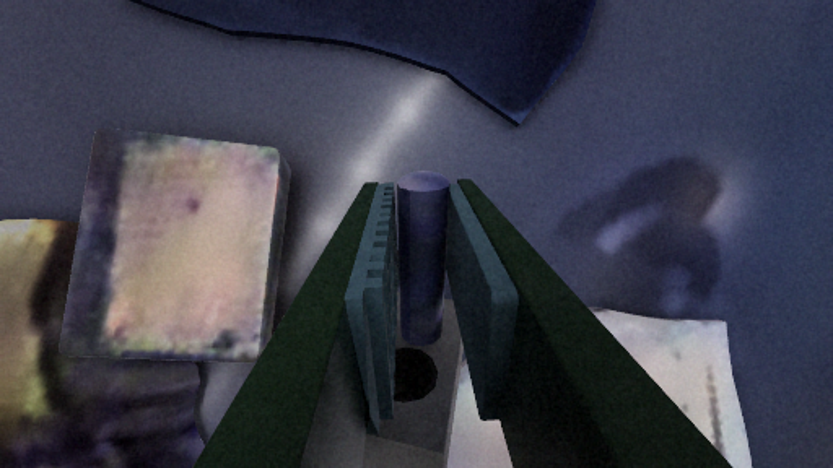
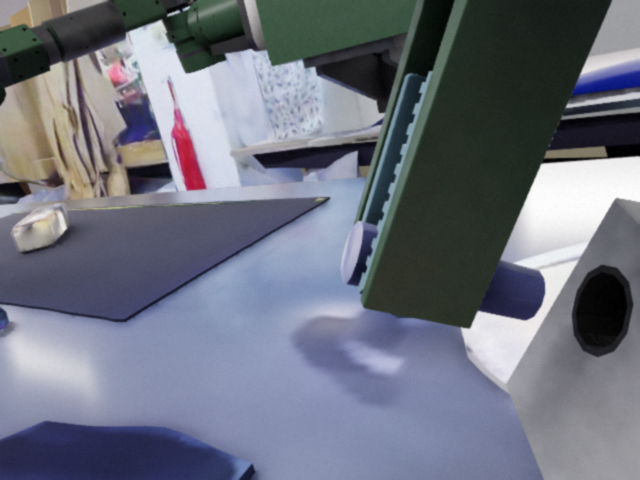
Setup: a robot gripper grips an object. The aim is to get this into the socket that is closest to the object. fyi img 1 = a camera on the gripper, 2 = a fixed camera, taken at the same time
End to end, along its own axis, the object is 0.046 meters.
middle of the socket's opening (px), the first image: (405, 371)
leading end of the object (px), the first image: (421, 332)
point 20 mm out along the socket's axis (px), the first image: (406, 316)
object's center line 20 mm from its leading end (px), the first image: (421, 274)
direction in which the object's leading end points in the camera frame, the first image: [0.00, 0.90, 0.43]
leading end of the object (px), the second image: (532, 295)
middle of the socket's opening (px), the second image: (599, 310)
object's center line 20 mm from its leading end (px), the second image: (455, 278)
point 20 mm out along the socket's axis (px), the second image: (519, 299)
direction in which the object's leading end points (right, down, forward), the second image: [0.96, 0.22, 0.16]
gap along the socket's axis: 14.3 mm
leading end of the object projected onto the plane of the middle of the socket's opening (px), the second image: (588, 303)
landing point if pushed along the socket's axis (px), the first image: (420, 370)
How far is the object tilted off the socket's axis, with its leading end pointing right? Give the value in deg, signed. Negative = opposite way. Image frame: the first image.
1
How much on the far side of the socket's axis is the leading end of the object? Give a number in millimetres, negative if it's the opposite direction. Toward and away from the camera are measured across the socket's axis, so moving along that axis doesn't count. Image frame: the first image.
0.5
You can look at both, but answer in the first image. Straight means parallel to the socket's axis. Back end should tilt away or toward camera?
away
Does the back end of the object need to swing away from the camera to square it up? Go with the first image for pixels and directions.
Yes
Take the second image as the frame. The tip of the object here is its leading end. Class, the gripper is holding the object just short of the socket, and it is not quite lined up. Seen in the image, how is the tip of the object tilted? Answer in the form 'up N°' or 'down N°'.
down 4°
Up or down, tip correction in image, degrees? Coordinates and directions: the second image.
Up 4°
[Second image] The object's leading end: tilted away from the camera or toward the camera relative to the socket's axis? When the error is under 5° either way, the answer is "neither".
neither
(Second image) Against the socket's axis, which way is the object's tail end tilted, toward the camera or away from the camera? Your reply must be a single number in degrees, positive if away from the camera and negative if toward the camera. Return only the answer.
-3
